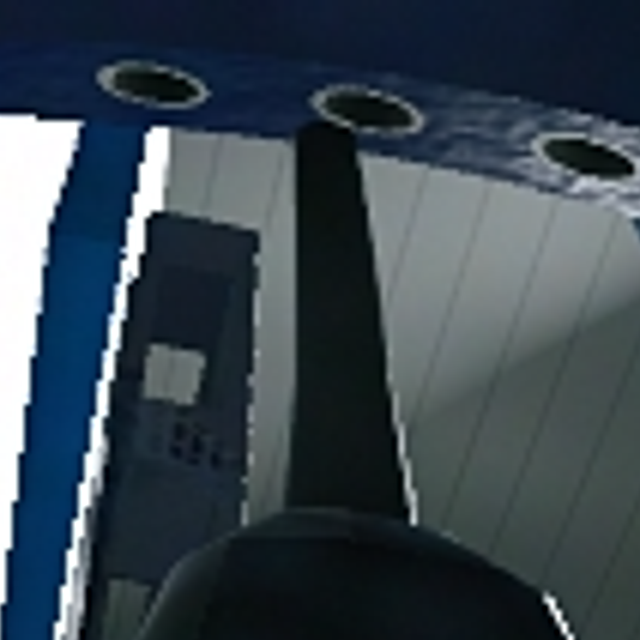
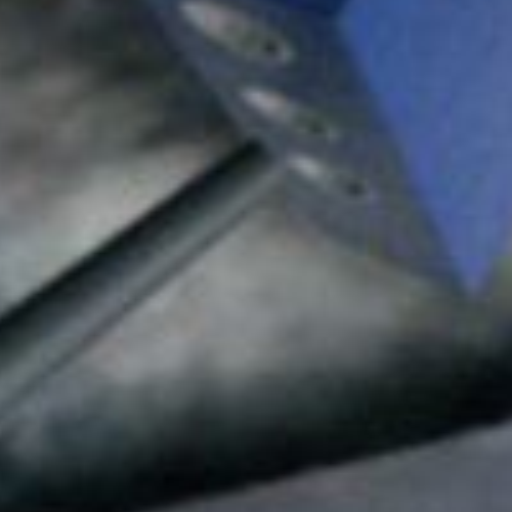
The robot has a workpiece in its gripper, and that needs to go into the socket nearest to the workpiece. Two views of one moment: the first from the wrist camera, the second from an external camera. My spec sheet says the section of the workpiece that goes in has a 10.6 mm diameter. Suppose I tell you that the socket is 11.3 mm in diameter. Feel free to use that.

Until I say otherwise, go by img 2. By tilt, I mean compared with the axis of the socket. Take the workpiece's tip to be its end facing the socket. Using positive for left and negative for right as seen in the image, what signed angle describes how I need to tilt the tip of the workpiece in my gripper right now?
21°
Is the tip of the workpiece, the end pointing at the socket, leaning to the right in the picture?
Yes
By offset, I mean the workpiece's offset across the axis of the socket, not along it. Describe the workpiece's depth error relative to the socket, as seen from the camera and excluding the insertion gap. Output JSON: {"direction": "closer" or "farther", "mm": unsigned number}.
{"direction": "farther", "mm": 4.2}
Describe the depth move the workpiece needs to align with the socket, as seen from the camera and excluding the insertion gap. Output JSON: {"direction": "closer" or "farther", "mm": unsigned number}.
{"direction": "closer", "mm": 4.2}
